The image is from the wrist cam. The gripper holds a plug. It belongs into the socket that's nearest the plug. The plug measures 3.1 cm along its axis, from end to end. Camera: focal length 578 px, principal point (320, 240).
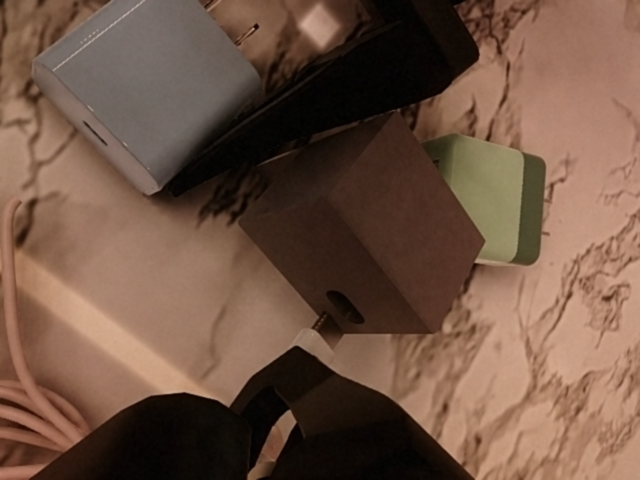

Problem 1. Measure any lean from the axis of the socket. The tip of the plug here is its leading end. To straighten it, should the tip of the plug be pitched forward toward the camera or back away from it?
The tip should be pitched forward toward the camera.
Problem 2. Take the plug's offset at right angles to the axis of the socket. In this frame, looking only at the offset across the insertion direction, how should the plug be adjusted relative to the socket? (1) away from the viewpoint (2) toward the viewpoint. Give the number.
2
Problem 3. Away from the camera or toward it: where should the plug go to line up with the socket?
Toward it
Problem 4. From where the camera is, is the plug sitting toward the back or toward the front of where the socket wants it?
back
